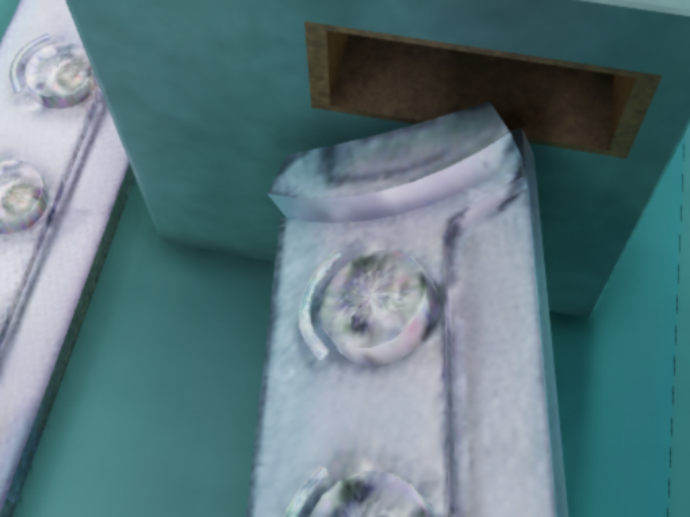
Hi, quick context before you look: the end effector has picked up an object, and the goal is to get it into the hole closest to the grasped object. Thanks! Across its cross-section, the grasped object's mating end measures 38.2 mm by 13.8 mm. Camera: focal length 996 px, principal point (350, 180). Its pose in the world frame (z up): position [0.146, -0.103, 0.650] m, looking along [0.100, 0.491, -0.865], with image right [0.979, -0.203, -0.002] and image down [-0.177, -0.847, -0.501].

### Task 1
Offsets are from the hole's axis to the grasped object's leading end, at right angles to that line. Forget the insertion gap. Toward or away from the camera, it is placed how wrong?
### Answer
Too far away from the camera

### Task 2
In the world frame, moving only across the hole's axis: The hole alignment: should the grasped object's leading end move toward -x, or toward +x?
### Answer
+x

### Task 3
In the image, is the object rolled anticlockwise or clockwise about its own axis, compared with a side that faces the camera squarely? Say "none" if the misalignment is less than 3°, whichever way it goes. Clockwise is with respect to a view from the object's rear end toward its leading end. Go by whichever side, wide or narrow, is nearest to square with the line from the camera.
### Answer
anticlockwise

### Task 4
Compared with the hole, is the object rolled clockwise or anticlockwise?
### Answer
anticlockwise

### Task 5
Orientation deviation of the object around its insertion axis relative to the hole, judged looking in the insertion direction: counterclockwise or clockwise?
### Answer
counterclockwise

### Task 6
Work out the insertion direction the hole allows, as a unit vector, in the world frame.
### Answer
[0.39, 0.92, 0.00]

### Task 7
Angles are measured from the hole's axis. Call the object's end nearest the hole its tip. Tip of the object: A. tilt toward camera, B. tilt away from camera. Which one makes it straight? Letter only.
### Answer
A

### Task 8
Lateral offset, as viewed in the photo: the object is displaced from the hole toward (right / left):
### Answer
Left

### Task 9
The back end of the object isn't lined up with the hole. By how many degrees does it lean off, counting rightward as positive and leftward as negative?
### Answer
+9°

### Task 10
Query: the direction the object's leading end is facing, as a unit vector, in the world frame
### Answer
[0.24, 0.96, -0.17]

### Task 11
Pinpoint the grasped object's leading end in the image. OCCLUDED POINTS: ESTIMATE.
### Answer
(401, 156)

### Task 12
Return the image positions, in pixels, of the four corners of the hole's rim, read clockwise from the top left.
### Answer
(326, 30), (636, 77), (607, 150), (330, 105)

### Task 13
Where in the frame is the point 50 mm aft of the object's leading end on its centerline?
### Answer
(397, 463)

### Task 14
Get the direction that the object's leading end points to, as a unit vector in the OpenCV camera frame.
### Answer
[0.04, -0.77, 0.64]

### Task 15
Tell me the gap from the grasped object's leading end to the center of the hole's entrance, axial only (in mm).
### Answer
6 mm

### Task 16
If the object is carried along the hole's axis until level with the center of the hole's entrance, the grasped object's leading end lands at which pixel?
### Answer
(407, 127)

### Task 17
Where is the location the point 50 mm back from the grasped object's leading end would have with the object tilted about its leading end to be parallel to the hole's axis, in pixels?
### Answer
(334, 477)

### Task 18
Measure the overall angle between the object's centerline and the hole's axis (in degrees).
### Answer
13°
